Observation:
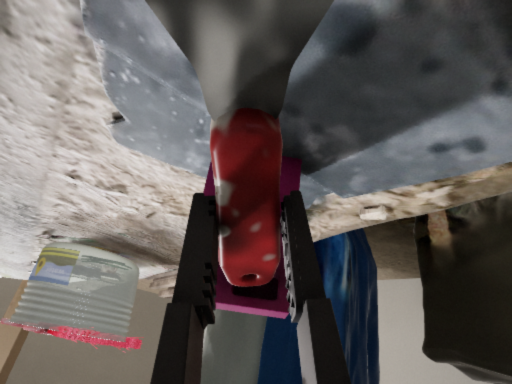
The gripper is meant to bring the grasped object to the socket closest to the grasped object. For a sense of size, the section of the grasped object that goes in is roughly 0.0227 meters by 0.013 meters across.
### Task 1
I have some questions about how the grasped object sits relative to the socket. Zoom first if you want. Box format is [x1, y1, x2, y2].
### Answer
[180, 170, 330, 320]
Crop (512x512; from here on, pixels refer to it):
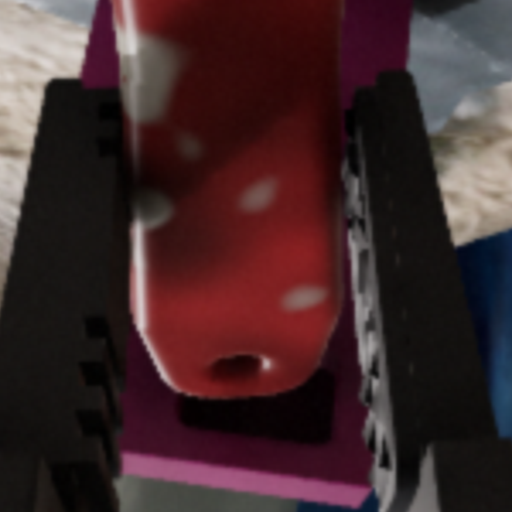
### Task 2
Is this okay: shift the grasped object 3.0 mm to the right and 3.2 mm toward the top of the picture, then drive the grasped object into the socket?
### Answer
Not yet. That move goes the wrong way. Tilt the grasped object's rear end 9.2° toward the bottom of the picture, pivoting on its leading end. Turn it 11.0° clockwise, as seen from its rear end. Move the grasped object 3.0 mm to the right and 3.2 mm toward the bottom of the picture. Then slide it straight in.
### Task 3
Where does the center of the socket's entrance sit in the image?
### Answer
(258, 387)
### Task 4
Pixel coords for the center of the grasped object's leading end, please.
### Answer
(238, 358)
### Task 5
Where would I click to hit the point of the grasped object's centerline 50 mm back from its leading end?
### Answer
(233, 176)
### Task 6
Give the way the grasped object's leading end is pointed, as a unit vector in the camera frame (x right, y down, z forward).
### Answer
[0.00, 0.60, 0.80]
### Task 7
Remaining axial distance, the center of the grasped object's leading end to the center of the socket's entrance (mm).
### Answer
Unclear from nearly end-on: probably 0 to 12 mm. A side view would settle it.
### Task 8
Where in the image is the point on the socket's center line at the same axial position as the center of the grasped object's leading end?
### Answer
(259, 381)
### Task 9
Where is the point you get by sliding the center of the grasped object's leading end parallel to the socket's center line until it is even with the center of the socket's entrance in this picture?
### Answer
(238, 365)
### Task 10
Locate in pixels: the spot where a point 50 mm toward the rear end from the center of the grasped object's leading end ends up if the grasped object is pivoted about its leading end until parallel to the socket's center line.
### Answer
(232, 246)
